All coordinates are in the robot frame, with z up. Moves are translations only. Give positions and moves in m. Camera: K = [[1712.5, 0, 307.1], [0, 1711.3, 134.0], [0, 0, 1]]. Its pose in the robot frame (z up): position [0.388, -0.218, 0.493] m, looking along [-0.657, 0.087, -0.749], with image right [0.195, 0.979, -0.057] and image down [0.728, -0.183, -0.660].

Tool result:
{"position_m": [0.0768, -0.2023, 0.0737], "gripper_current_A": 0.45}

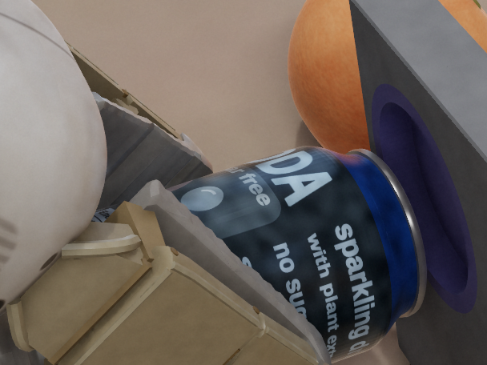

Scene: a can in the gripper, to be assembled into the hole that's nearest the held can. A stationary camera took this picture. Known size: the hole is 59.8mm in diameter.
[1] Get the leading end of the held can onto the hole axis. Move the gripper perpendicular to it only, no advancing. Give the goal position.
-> [0.0929, -0.1989, 0.1052]
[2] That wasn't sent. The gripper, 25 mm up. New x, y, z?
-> [0.0768, -0.2023, 0.0987]
